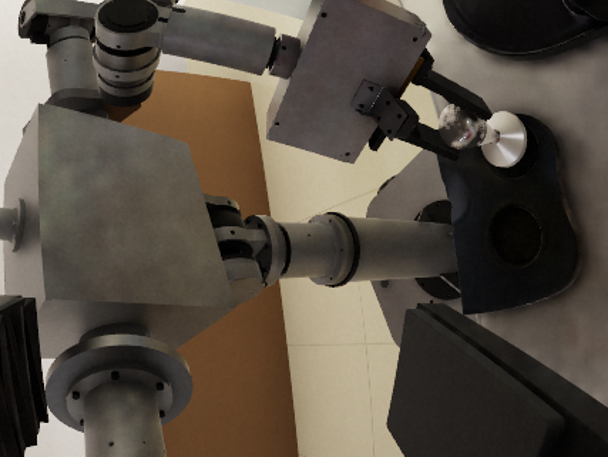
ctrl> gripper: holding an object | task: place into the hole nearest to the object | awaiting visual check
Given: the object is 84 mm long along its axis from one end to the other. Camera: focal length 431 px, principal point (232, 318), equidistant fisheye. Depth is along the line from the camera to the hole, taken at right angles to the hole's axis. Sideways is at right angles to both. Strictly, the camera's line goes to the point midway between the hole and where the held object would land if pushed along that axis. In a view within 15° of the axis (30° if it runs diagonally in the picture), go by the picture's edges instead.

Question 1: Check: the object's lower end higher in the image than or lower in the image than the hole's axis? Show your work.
Leading end at (504, 139), hole at (509, 148)
Gap along the axis ≈ 10.2 mm
Pushed straight in, it lands at (508, 141)
Its miss has a component of 5.4 px toward the top of the picture
Scale that way ≈ 0.92 px/mm
Offset = 5.4 / 0.92 = 5.9 mm
So: higher
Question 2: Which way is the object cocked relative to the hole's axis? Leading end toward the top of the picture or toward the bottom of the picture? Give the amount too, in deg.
up, 4°
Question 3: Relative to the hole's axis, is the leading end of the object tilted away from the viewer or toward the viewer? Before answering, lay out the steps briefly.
If it were straight, the object would be seen about 29° from end-on
It's seen about 37° from end-on
Its back end leans 37 - 29 = 8° away from the viewer, so its leading end points toward the viewer
So: toward
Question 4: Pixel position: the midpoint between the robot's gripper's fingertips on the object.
(468, 129)
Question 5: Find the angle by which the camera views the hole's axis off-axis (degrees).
28°
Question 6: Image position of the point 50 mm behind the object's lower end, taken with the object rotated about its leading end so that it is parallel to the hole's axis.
(480, 129)
